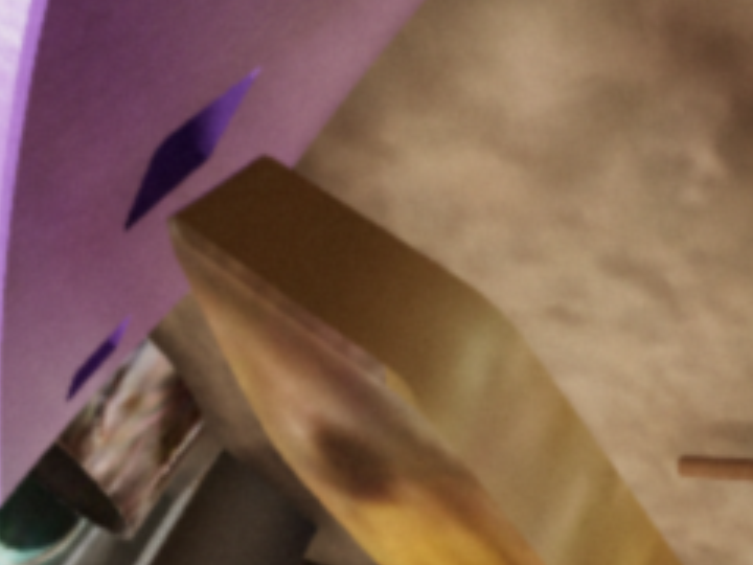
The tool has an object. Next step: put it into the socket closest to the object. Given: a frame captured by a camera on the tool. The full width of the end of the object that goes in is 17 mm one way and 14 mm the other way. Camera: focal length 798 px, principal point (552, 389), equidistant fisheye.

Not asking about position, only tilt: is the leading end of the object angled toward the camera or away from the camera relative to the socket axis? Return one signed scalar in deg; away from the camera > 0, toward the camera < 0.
0

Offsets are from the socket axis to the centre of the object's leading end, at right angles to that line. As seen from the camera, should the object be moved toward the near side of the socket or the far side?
far

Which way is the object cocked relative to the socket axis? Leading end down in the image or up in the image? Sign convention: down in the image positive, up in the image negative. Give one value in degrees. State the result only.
-9

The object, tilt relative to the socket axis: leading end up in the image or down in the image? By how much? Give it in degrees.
up, 9°

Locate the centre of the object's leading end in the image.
(212, 186)

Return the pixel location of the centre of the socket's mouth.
(186, 152)

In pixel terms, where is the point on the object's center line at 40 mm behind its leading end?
(454, 484)

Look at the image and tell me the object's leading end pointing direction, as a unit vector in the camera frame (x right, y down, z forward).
[-0.58, -0.76, -0.31]

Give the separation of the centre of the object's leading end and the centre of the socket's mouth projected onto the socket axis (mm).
5.3 mm

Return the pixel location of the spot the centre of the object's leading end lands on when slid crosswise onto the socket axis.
(221, 185)

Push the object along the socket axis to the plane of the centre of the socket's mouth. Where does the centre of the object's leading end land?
(176, 151)
